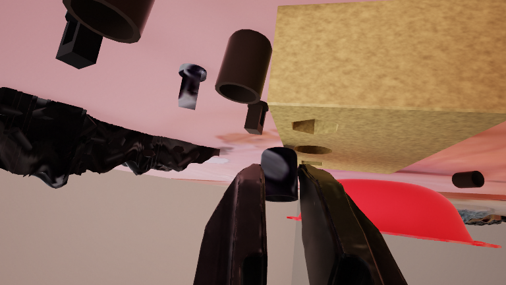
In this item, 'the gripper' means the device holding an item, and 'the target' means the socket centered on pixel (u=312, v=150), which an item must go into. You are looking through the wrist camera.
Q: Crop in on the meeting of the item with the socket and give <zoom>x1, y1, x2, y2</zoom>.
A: <zoom>170, 60, 330, 220</zoom>
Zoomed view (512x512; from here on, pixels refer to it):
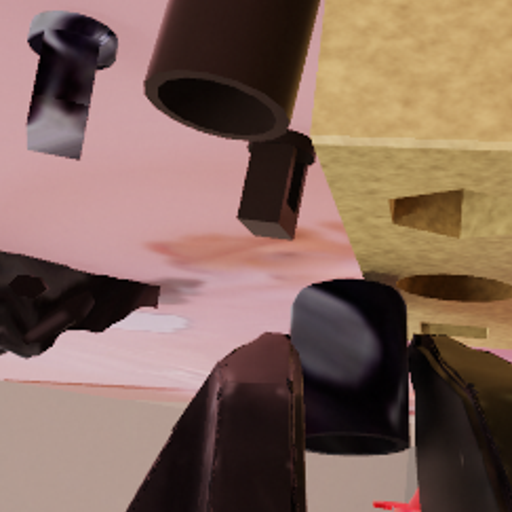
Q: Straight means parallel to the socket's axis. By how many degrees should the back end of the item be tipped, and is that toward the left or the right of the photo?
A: 5°, toward the left.
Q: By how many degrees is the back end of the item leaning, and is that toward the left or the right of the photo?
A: 5°, toward the right.
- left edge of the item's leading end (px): [296, 287]
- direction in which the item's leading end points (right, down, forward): [0.04, -0.92, 0.38]
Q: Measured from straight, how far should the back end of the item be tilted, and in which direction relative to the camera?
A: 9°, away from the camera
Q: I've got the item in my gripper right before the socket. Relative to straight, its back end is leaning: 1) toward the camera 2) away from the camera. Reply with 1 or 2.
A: 1
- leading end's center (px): [349, 287]
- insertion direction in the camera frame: [0.12, -0.97, 0.23]
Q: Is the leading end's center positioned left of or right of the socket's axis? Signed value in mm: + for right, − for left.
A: -13.5
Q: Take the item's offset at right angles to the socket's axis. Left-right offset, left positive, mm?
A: 13.5 mm
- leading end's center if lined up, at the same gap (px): [455, 298]
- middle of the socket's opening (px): [456, 288]
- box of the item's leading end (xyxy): [296, 267, 401, 305]
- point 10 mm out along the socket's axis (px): [451, 367]
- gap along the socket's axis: 1.3 mm
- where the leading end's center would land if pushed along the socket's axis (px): [349, 277]
